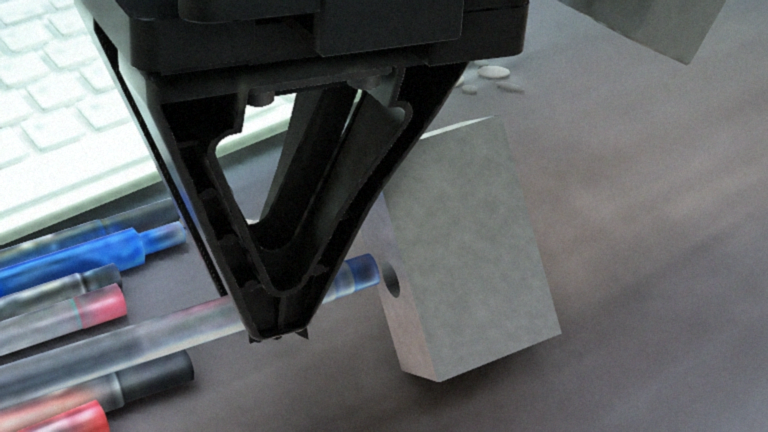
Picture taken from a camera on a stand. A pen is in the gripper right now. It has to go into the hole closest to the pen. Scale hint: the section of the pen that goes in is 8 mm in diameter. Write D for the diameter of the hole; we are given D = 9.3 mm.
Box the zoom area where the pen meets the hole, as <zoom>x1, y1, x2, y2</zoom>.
<zoom>340, 210, 450, 320</zoom>
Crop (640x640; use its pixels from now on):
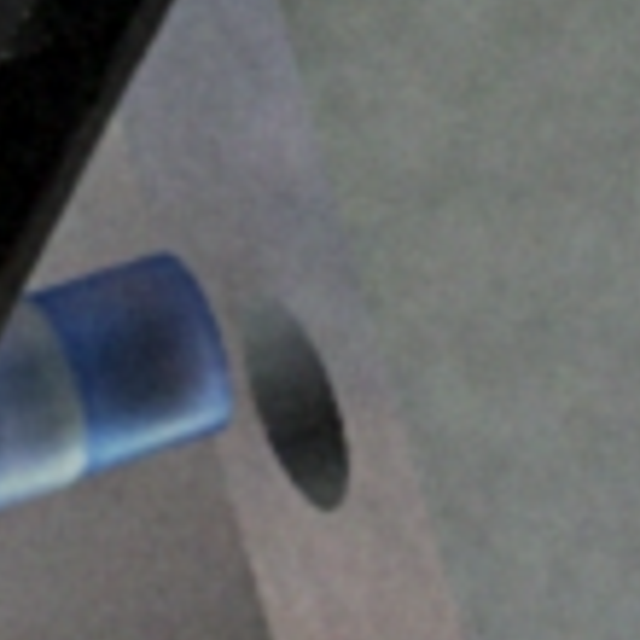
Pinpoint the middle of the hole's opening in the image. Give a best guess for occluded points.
(294,400)
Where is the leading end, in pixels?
(199,339)
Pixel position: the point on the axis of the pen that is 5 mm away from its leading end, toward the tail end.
(86,375)
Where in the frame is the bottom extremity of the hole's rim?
(333,511)
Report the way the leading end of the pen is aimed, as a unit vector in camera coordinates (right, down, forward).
[0.89, -0.27, 0.37]
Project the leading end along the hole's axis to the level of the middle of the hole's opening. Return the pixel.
(268,315)
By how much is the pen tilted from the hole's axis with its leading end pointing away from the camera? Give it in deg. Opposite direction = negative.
+1
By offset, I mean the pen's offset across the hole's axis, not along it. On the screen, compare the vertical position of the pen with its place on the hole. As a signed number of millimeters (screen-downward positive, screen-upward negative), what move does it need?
+3.6 mm
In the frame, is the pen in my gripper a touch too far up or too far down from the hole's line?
up
